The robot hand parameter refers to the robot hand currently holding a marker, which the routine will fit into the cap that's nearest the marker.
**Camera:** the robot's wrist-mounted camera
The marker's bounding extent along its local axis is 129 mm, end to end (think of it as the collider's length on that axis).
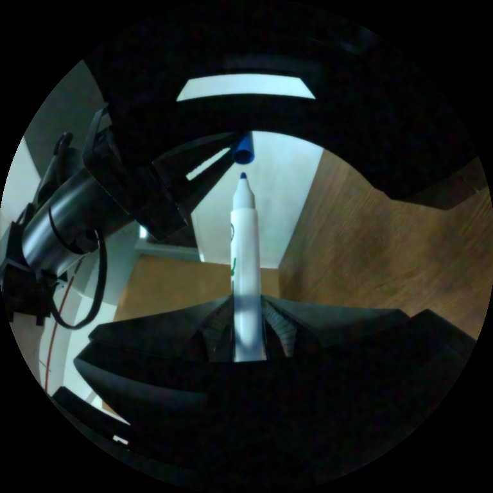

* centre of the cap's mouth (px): (243, 157)
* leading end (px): (243, 172)
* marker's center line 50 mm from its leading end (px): (245, 251)
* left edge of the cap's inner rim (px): (233, 157)
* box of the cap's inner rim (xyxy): [233, 149, 253, 163]
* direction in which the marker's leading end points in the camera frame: [-0.03, -0.99, 0.16]
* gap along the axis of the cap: 14.5 mm
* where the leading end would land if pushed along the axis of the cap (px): (243, 157)
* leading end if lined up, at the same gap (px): (243, 171)
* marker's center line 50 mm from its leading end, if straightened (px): (243, 247)
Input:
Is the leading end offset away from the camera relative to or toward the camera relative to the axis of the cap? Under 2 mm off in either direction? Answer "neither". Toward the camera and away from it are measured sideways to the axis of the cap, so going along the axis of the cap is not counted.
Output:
neither
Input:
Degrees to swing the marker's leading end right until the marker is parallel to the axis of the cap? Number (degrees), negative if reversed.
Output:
+1
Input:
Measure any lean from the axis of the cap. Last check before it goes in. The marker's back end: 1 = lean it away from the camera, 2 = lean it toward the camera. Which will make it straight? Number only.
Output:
2
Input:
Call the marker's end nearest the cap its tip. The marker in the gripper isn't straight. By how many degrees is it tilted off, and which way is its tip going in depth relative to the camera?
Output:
9°, tip toward the camera
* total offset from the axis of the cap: 0.6 mm
